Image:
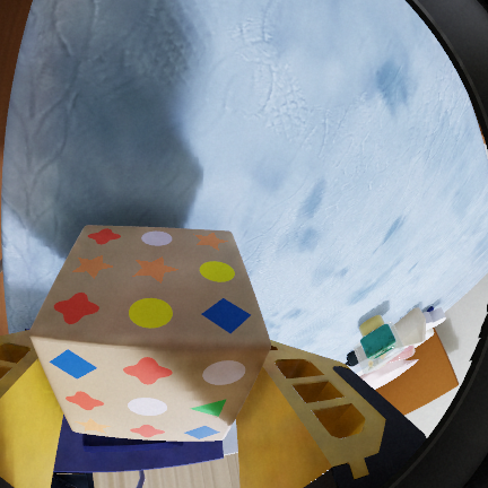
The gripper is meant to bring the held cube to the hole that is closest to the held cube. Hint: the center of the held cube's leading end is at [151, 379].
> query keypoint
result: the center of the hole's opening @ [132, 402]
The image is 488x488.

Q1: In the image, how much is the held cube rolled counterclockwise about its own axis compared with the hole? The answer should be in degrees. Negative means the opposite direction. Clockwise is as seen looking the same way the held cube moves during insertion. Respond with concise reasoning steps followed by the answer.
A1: Across its leading end, its midline runs from [85, 374] to [218, 381]
Matched to the hole, that would run from [84, 383] to [216, 372]
So it's rolled about 10° clockwise
Answer: -10

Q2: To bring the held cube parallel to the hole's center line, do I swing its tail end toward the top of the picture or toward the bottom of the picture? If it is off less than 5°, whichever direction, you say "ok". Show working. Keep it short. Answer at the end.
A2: Leading end at [151, 379]
50 mm back along its center line: [153, 285]
If it were straight, that would be at [201, 356]
The difference has a component of 75.4 px toward the top of the picture
At about 3.42 px/mm, that's 75.4 / 3.42 = 22.0 mm
Its tail end leans asin(22.0 / 50) = 26° that way, so its leading end points toward the bottom of the picture
Answer: Down

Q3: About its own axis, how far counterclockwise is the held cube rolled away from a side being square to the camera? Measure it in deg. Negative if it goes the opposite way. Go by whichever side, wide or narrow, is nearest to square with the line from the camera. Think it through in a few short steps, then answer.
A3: Across its leading end, its midline runs from [85, 374] to [218, 381]
Square to the camera, that would run from [85, 376] to [217, 379]
So it's rolled about 2° clockwise
Answer: -2

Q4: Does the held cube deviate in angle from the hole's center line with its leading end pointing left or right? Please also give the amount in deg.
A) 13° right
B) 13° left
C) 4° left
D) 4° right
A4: A

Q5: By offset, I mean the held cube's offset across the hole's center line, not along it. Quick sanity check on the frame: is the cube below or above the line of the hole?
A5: Above

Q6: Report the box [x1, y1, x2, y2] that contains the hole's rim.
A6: [82, 353, 183, 452]

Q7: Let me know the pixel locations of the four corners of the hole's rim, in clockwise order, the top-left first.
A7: [82, 353], [176, 354], [183, 446], [83, 452]

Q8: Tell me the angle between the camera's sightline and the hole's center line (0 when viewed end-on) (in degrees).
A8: 12°

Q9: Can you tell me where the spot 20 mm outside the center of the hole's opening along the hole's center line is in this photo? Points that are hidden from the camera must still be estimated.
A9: [140, 401]

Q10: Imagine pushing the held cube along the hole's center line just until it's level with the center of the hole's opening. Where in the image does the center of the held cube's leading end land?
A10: [126, 390]

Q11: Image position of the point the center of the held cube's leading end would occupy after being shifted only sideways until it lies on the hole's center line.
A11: [160, 397]
